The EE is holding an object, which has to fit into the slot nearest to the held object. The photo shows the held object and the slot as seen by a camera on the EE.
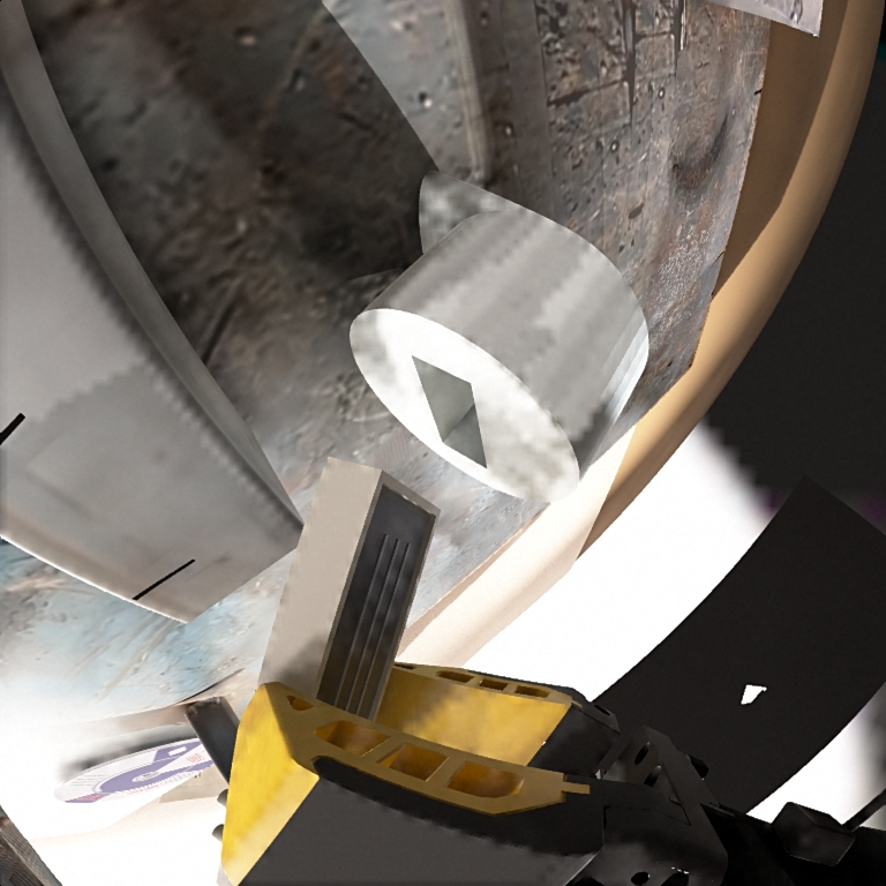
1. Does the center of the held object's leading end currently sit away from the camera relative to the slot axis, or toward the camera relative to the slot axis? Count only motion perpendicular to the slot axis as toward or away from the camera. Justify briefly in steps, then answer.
Leading end at (391, 486), slot at (454, 419)
Gap along the axis ≈ 23.8 mm
Pushed straight in, it lands at (447, 417)
Its miss has a component of 2.6 px away from the camera
Scale that way ≈ 1.34 px/mm
Offset = 2.6 / 1.34 = 1.9 mm
So: Away

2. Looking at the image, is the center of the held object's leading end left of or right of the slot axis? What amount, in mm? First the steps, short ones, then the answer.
Leading end at (391, 486), slot at (454, 419)
Gap along the axis ≈ 23.8 mm
Pushed straight in, it lands at (447, 417)
Its miss has a component of 6.4 px left
Scale that way ≈ 3.8 px/mm
Offset = 6.4 / 3.8 = 1.7 mm
So: Left, 1.7 mm

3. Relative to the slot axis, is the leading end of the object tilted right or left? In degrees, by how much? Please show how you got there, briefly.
Leading end at (391, 486)
50 mm back along its center line: (333, 673)
If it were straight, that would be at (270, 641)
The difference has a component of 69.6 px right
At about 4.06 px/mm, that's 69.6 / 4.06 = 17.1 mm
Its rear end leans asin(17.1 / 50) = 20° that way, so its leading end points left
So: Left, 20°

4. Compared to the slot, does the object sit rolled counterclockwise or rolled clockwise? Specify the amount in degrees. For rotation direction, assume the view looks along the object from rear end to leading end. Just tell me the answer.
Counterclockwise, 3°
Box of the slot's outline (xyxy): [410, 354, 487, 469]
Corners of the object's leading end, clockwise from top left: (328, 456), (382, 469), (441, 509), (398, 498)
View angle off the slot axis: 69°
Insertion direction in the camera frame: [0.59, -0.75, 0.30]
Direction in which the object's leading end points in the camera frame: [0.29, -0.92, 0.26]
